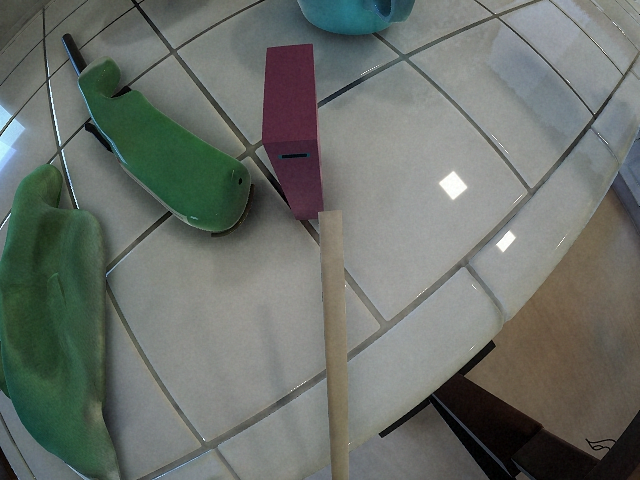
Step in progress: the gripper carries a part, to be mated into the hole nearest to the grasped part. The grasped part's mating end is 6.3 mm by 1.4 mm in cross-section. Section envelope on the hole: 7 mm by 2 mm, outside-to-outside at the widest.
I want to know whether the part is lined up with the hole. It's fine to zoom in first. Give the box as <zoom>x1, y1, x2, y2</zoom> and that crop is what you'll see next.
<zoom>200, 100, 440, 340</zoom>
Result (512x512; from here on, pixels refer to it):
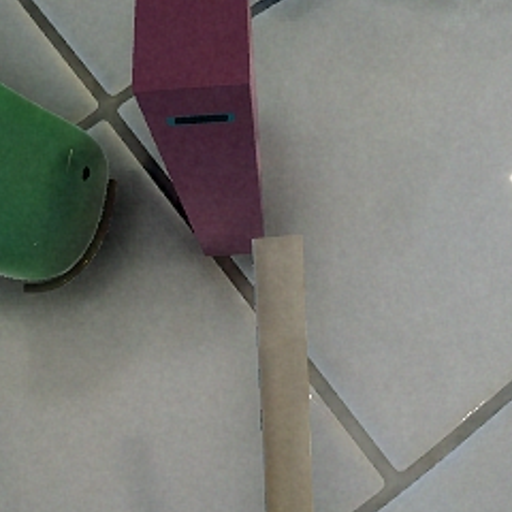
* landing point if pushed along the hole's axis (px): (270, 130)
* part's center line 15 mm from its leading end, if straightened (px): (283, 356)
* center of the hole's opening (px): (200, 119)
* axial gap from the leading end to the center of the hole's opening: 14.5 mm
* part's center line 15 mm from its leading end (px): (282, 354)
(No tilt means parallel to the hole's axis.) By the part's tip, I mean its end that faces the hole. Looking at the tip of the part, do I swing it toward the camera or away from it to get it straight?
Away
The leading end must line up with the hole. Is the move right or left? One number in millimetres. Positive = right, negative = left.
-8.9
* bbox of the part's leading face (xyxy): [251, 234, 302, 237]
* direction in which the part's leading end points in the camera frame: [-0.05, -1.00, -0.08]
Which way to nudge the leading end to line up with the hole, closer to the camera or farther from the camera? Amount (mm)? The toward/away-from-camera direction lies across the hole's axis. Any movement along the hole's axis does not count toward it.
4.2 mm closer
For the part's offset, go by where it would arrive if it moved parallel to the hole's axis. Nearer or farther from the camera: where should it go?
nearer
